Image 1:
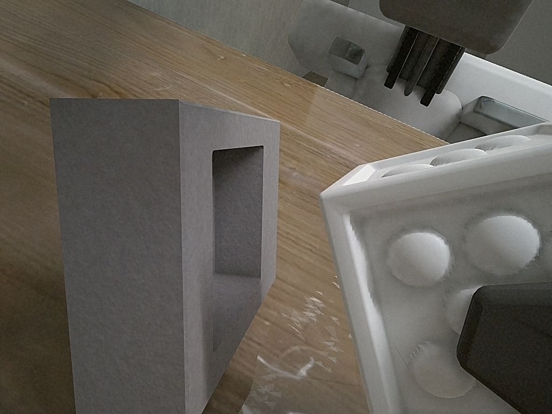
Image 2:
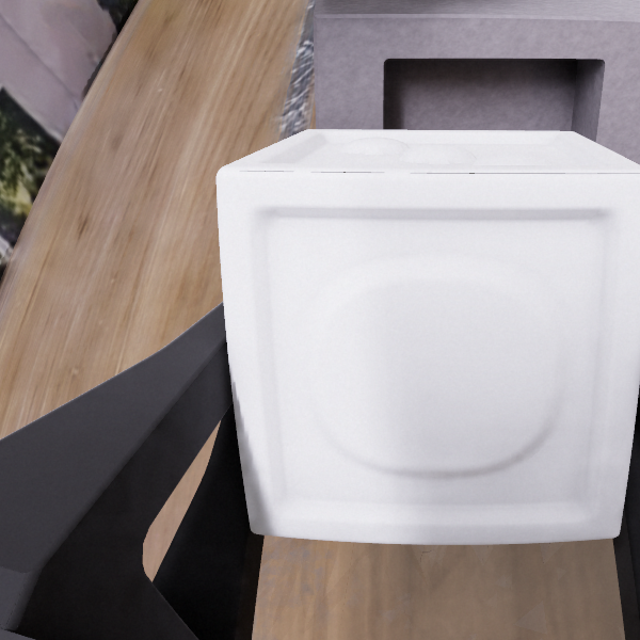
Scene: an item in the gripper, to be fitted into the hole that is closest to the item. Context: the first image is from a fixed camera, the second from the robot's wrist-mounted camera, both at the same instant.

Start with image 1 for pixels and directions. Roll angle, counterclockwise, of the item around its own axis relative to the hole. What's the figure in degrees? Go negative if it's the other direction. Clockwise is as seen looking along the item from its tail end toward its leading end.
1
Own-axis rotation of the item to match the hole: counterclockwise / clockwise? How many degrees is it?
1° clockwise
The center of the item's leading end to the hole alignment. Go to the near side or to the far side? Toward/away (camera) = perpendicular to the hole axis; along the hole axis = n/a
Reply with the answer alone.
far side
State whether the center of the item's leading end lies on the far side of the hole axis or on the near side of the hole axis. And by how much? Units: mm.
16.0 mm to the near side
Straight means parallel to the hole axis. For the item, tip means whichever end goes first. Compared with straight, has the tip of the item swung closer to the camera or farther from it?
farther
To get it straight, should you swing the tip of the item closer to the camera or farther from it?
closer
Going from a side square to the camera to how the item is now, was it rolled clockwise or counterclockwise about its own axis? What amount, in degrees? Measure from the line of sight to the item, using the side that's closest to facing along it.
20° counterclockwise
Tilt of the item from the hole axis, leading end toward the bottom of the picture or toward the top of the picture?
down
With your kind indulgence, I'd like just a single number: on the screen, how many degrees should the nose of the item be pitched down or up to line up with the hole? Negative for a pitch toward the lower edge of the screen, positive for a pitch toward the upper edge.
+13°
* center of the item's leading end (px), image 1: (364, 276)
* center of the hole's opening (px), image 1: (242, 232)
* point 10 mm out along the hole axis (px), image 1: (273, 234)
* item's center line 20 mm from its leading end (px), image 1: (447, 266)
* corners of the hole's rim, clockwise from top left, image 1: (212, 150), (263, 145), (260, 280), (213, 355)
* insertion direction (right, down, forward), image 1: [-0.98, -0.06, 0.19]
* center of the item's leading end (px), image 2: (438, 264)
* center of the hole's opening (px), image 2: (491, 163)
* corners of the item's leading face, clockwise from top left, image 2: (303, 128), (576, 130), (564, 383), (312, 381)
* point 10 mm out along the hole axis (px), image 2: (500, 181)
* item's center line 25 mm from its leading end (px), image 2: (437, 307)
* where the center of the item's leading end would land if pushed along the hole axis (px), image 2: (418, 181)
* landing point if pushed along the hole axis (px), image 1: (223, 262)
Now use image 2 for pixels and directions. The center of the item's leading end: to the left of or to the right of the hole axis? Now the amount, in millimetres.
18.5 mm left
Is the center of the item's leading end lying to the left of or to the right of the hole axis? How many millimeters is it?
18.5 mm left
